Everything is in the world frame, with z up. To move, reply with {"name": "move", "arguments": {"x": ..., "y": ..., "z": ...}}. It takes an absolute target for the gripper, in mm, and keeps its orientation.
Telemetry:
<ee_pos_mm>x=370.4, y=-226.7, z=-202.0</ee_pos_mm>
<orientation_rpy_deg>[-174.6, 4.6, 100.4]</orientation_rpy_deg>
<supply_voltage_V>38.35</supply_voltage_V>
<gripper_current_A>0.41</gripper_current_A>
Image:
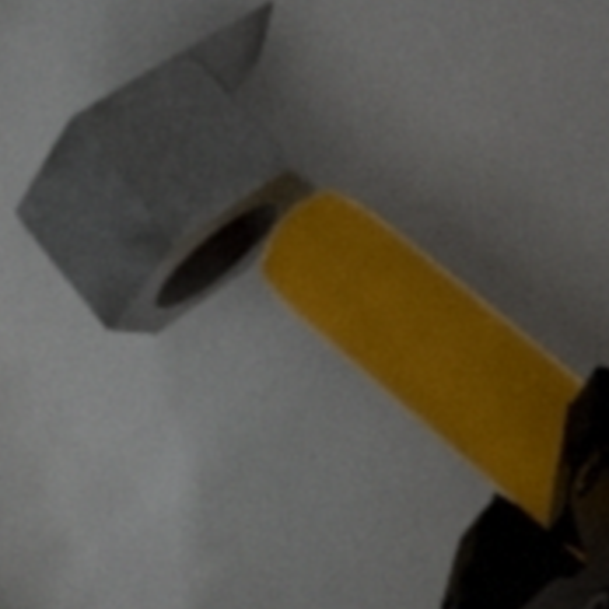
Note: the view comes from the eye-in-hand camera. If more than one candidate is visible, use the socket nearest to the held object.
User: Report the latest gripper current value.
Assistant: 0.41 A
